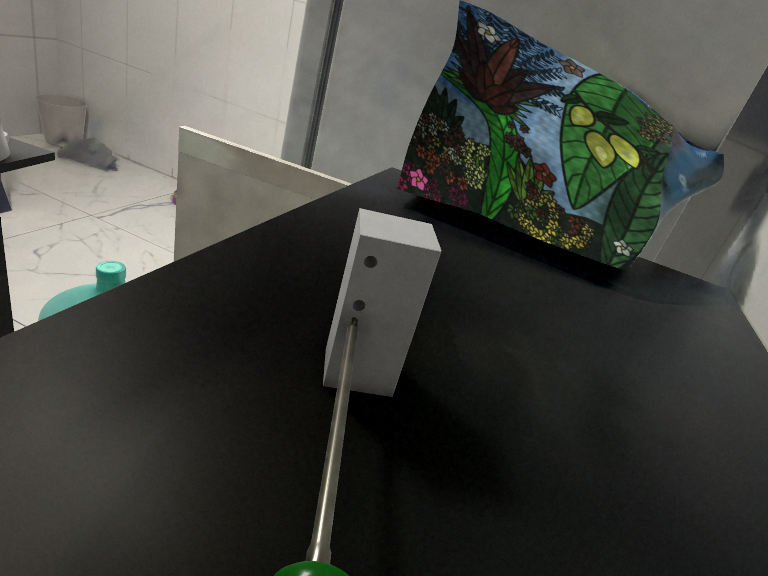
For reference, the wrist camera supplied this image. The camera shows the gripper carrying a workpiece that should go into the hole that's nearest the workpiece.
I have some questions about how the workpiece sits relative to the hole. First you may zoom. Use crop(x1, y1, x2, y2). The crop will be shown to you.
crop(310, 260, 410, 360)
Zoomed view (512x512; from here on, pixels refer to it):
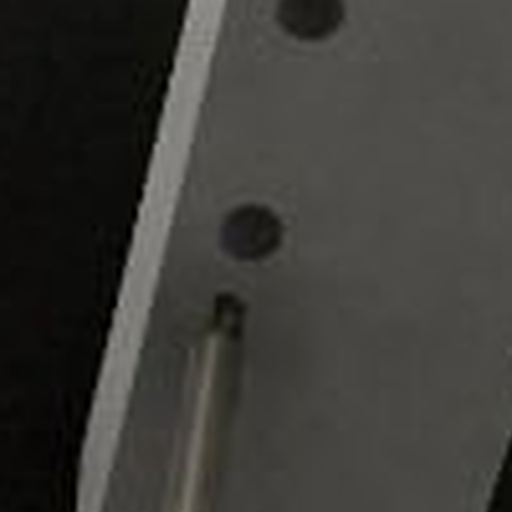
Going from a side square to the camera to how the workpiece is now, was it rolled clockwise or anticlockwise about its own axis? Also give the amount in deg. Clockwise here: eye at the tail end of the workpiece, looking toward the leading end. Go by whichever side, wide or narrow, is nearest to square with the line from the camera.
3° clockwise
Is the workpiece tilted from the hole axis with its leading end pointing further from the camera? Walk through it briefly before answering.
Leading end at (226,295)
30 mm back along its center line: (203,444)
If it were straight, that would be at (227,467)
The difference has a component of 22.3 px nearer to the camera
At about 8.59 px/mm, that's 22.3 / 8.59 = 2.6 mm
Its tail end leans asin(2.6 / 30) = 5° that way, so its leading end points further from the camera
Answer: Yes
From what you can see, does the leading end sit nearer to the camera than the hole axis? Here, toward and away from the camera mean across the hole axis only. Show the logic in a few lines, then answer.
Leading end at (226,295), hole at (251,233)
Gap along the axis ≈ 2.2 mm
Pushed straight in, it lands at (226,284)
Its miss has a component of 51.1 px further from the camera
Scale that way ≈ 8.08 px/mm
Offset = 51.1 / 8.08 = 6.3 mm
Answer: No
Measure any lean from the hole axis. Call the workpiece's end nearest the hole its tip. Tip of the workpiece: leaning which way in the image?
Right
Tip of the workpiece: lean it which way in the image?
Left
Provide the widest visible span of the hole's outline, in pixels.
66
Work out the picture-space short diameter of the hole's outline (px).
56
